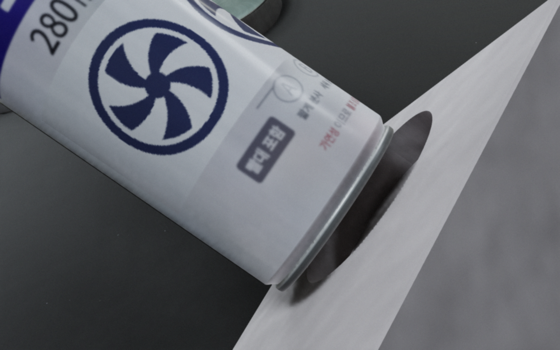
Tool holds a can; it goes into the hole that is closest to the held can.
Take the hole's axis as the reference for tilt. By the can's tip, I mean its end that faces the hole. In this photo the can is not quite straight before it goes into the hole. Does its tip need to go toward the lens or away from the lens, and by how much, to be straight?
Away from the lens, 6.1°
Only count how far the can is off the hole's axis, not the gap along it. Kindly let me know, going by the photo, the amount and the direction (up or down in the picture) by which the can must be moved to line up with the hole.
Up, 9 mm
